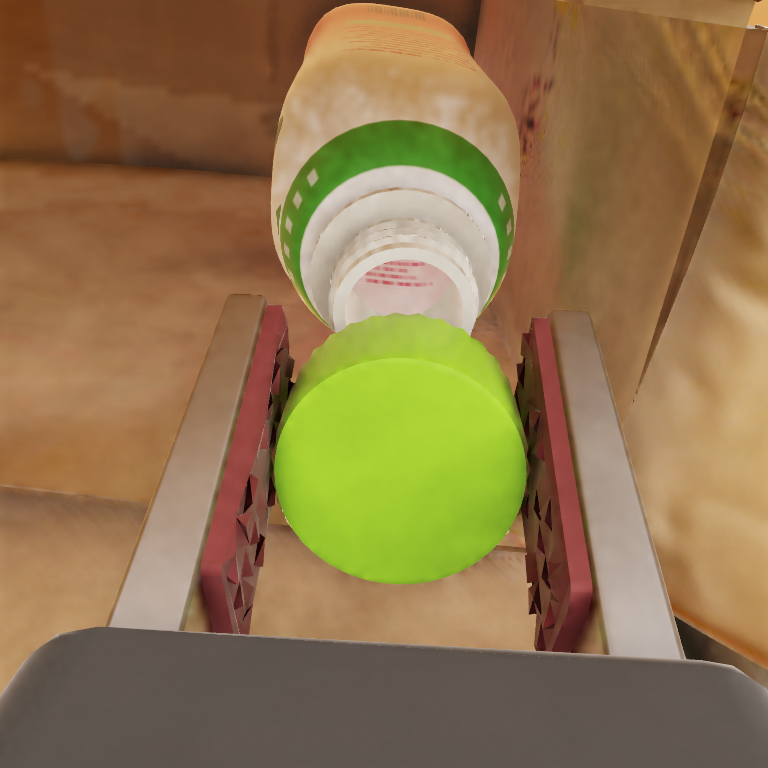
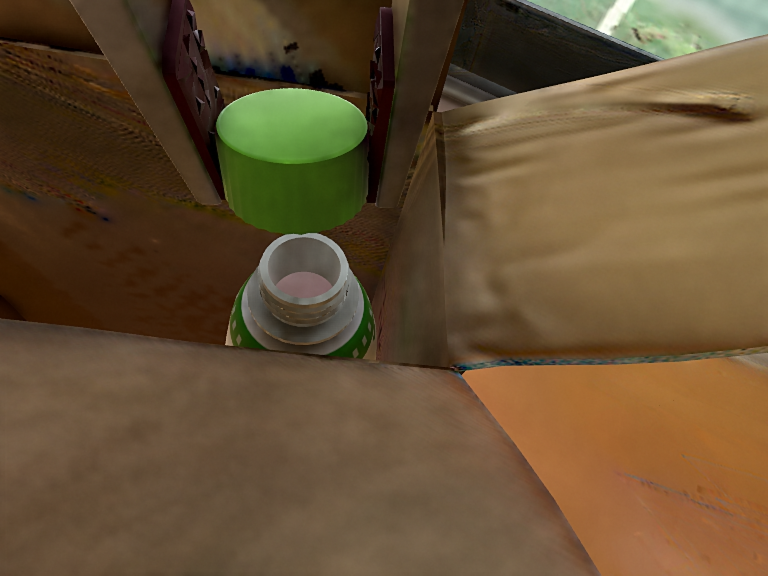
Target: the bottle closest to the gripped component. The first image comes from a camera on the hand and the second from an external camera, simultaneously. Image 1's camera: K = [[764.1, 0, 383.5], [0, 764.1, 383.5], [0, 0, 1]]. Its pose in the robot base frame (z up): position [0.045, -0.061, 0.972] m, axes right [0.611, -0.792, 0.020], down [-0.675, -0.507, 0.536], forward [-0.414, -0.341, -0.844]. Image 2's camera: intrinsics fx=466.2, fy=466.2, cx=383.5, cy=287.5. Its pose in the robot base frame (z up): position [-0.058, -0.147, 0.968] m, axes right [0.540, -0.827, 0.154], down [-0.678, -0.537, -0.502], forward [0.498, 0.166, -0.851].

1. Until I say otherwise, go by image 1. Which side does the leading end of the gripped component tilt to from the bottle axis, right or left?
Right

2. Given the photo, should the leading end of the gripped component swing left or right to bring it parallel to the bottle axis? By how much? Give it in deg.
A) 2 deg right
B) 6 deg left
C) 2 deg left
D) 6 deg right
C
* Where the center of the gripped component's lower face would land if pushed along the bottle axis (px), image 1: (394, 314)
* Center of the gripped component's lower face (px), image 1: (401, 423)
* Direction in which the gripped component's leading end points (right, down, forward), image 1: [0.04, -0.35, 0.94]
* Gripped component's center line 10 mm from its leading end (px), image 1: (400, 455)
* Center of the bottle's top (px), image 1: (404, 314)
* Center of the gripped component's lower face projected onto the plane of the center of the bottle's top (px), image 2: (298, 266)
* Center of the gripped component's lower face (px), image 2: (298, 188)

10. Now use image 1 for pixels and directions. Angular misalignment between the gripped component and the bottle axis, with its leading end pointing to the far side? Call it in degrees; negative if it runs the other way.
12

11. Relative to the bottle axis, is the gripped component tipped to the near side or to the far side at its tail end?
Near side

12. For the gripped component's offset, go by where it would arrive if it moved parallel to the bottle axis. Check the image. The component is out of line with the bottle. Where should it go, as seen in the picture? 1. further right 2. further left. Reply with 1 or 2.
1

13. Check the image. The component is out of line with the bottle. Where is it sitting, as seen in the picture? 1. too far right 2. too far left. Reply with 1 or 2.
2
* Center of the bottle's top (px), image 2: (304, 266)
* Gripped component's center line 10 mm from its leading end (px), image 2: (295, 148)
